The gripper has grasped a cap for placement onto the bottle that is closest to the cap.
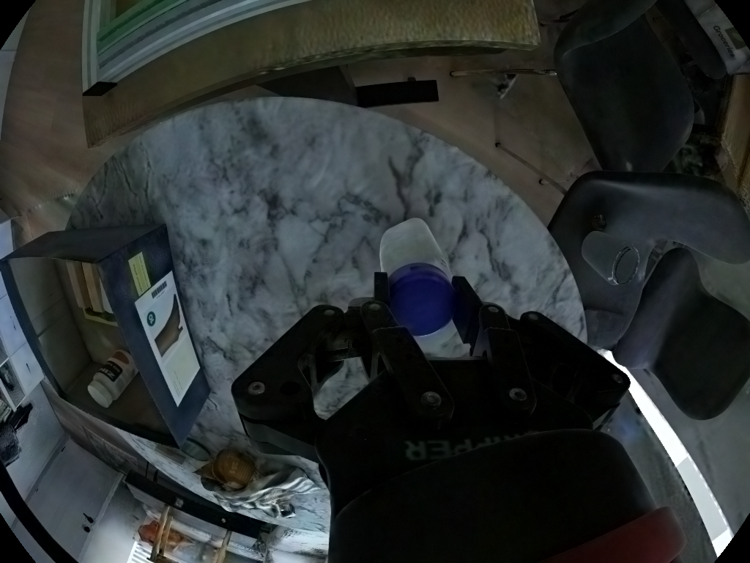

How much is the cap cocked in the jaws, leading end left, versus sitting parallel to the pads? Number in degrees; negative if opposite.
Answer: -1

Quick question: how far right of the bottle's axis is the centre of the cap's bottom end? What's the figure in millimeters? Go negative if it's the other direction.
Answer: -3.6

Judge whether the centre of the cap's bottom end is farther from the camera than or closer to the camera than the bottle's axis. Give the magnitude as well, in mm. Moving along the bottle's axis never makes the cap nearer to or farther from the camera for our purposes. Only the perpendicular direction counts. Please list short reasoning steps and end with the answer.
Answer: Leading end at [417, 293], bottle at [431, 324]
Gap along the axis ≈ 2.8 mm
Pushed straight on, it lands at [416, 291]
Its miss has a component of 35.3 px closer to the camera
Scale that way ≈ 1.41 px/mm
Offset = 35.3 / 1.41 = 25.0 mm
Answer: closer, 25.0 mm

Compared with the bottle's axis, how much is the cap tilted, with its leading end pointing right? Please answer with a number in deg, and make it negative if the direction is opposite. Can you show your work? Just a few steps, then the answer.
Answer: Leading end at [417, 293]
10 mm back along its center line: [419, 302]
If it were straight, that would be at [419, 302]
The difference has a component of 0.2 px right
At about 1.83 px/mm, that's 0.2 / 1.83 = 0.1 mm
Its tail end leans asin(0.1 / 10) = 1° that way, so its leading end points left
Answer: -1
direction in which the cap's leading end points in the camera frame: [0.00, -0.44, 0.90]
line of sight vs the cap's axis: 29°
